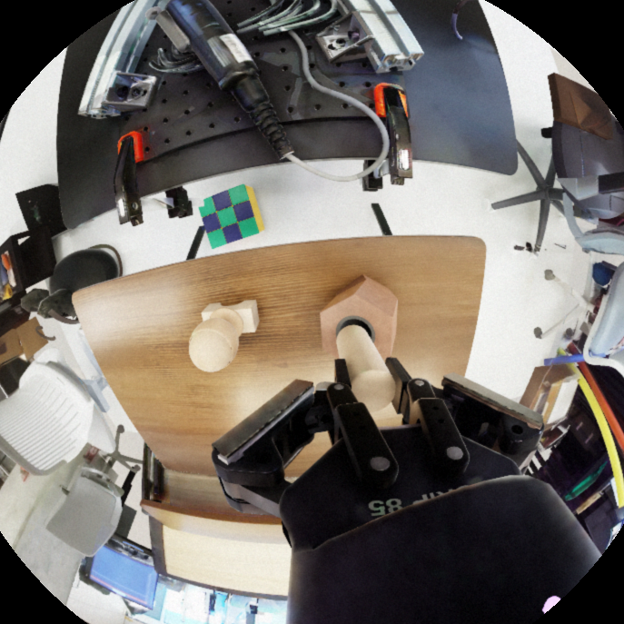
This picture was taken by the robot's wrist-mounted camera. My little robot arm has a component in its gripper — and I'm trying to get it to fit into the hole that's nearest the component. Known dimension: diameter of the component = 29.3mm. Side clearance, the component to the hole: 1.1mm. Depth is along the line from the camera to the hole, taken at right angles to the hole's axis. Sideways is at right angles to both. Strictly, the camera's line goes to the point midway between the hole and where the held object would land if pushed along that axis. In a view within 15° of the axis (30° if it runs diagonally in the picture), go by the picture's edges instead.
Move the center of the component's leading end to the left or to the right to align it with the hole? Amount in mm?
0.5 mm left

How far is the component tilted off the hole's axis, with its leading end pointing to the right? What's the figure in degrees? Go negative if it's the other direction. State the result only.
-16.0

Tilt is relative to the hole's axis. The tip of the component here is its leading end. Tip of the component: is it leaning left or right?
Left.

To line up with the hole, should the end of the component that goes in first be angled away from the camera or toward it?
toward

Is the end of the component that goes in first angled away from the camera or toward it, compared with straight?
away
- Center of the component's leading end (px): (352, 340)
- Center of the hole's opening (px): (355, 334)
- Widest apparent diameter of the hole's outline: 34 px
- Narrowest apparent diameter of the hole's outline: 30 px
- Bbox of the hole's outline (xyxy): [339, 318, 371, 349]
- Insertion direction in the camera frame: [0.39, -0.39, 0.83]
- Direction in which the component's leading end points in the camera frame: [0.03, -0.29, 0.96]
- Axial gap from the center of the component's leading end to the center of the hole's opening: 10.6 mm
